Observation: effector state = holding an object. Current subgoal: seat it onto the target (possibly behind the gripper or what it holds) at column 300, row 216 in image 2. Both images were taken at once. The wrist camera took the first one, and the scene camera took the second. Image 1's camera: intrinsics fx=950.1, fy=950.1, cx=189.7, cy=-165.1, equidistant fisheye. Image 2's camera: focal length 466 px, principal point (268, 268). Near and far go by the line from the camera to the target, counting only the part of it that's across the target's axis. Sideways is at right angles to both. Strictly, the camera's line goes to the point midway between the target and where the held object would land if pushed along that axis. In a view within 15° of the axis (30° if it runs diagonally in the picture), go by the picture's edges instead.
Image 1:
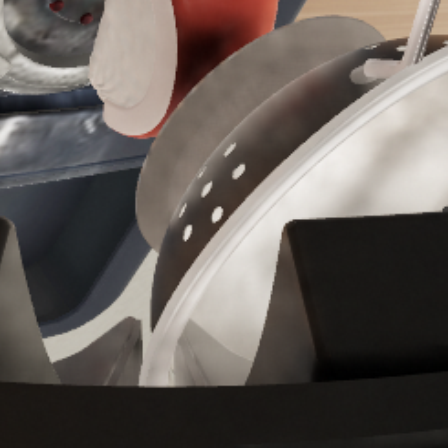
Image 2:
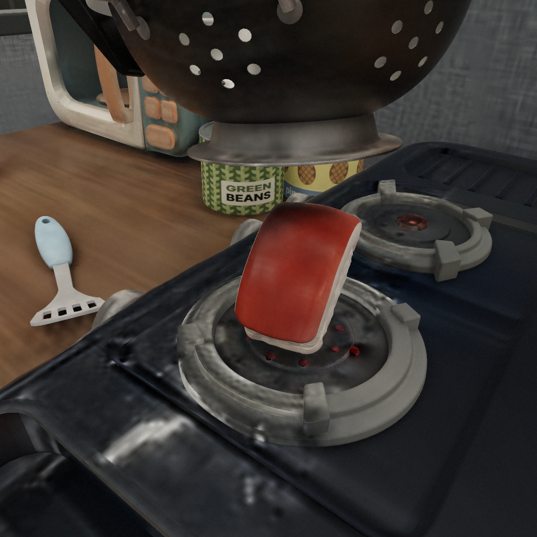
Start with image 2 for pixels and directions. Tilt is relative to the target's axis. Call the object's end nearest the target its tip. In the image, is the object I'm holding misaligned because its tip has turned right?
Yes

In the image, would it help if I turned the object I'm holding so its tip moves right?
No

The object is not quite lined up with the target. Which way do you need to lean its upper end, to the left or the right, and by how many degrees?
To the right, 5°

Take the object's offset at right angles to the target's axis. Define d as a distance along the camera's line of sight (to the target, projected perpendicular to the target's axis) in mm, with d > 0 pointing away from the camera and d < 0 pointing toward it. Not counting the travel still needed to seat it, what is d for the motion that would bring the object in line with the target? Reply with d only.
-2.4

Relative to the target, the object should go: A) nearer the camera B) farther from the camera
A

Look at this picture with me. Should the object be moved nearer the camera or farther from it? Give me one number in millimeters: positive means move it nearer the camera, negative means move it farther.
+2.4 mm

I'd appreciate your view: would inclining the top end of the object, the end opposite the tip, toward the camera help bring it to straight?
Yes

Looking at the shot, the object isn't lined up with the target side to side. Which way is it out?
Left

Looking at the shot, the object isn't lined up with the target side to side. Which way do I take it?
Right
